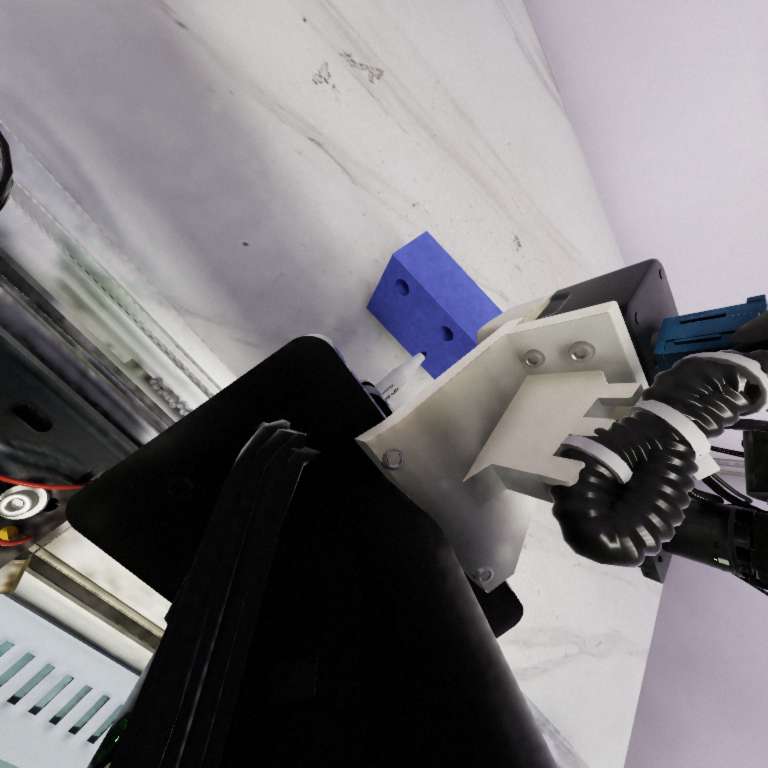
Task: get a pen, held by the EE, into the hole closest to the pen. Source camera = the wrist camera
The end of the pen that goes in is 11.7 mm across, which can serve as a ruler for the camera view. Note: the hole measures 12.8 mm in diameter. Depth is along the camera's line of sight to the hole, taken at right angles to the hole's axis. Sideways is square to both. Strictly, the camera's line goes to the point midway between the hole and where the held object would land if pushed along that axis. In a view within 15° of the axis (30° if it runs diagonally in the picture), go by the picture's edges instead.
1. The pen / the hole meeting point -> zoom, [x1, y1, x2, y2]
[400, 300, 500, 400]
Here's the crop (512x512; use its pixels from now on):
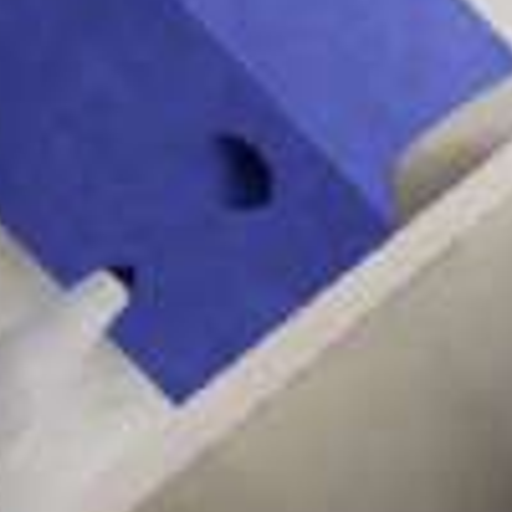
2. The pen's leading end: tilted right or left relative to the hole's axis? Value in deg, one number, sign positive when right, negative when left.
3
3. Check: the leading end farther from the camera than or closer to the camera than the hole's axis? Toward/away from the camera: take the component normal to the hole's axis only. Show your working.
Leading end at [135, 265], hole at [232, 172]
Gap along the axis ≈ 21.4 mm
Pushed straight in, it lands at [223, 177]
Its miss has a component of 10.3 px farther from the camera
Scale that way ≈ 4.9 px/mm
Offset = 10.3 / 4.9 = 2.1 mm
=> farther
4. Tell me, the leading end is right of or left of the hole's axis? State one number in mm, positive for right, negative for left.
-0.3
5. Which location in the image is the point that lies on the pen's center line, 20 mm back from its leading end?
[35, 355]
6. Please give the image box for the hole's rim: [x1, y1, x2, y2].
[193, 132, 272, 210]
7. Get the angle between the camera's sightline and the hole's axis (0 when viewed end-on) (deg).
48 degrees
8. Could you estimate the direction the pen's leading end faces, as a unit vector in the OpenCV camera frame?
[0.71, -0.63, 0.32]
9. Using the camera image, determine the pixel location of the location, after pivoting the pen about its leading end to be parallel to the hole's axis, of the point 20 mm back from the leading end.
[46, 355]
